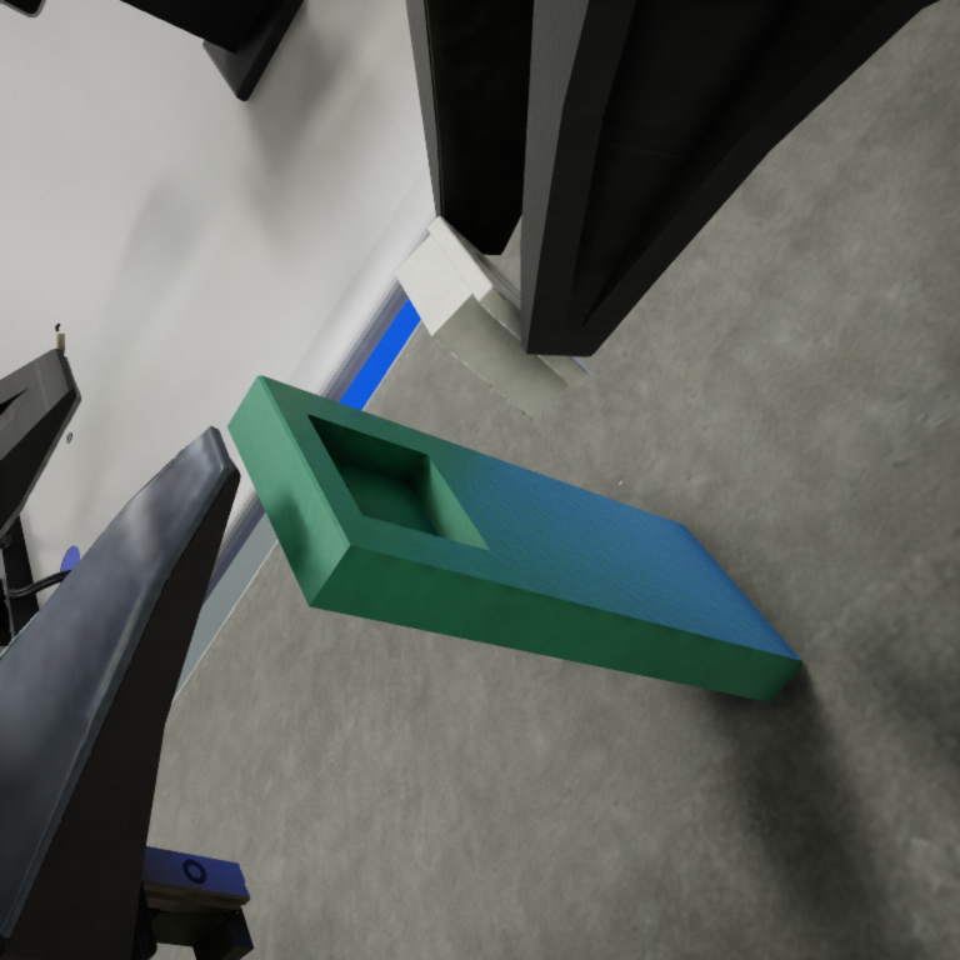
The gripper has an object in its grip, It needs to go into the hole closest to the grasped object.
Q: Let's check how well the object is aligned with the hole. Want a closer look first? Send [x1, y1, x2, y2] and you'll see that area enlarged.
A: [180, 210, 610, 640]
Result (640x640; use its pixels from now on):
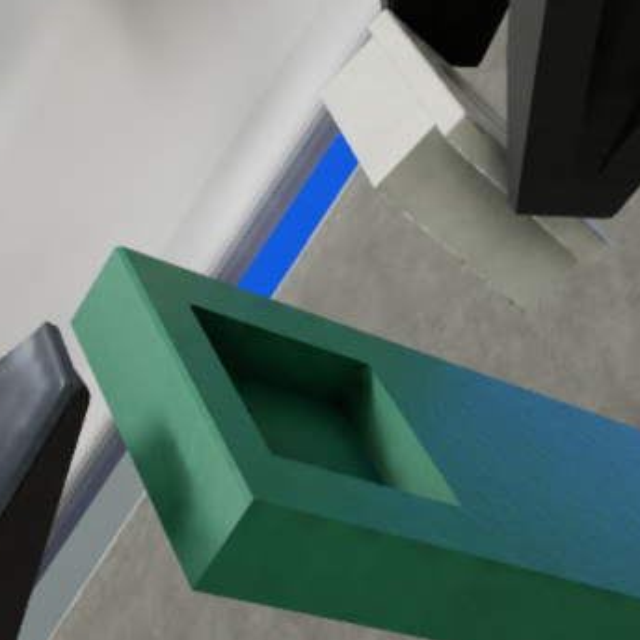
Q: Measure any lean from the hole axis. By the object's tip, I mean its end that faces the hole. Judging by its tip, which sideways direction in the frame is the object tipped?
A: Left
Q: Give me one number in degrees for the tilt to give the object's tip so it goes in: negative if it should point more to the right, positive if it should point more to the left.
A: -10°
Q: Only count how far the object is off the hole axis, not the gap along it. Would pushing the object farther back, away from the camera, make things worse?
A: No
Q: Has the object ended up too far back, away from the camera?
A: No
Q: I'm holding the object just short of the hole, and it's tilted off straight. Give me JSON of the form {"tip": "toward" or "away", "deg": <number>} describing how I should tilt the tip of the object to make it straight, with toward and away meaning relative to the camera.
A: {"tip": "away", "deg": 7}
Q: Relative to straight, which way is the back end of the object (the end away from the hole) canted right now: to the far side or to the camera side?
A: Far side
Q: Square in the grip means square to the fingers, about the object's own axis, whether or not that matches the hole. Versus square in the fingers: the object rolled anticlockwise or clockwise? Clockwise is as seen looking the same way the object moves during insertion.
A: clockwise
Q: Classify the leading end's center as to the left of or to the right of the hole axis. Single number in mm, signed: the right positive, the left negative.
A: -3
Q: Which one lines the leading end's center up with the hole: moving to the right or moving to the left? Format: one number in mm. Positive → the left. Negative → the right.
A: -3
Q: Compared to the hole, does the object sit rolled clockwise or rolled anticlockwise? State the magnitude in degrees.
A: 10 deg clockwise
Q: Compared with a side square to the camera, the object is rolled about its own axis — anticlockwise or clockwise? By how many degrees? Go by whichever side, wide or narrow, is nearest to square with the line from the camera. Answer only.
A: 29 deg anticlockwise
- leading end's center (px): [420, 202]
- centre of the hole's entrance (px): [324, 404]
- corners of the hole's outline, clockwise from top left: [188, 303], [368, 364], [462, 507], [271, 454]
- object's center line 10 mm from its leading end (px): [489, 130]
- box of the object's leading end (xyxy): [317, 93, 526, 315]
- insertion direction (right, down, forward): [-0.55, 0.77, 0.33]
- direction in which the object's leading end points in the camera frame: [-0.69, 0.69, 0.21]
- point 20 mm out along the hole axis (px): [426, 253]
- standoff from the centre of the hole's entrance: 24 mm
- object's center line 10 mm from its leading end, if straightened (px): [474, 120]
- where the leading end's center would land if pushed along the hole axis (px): [295, 389]
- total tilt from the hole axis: 12 deg
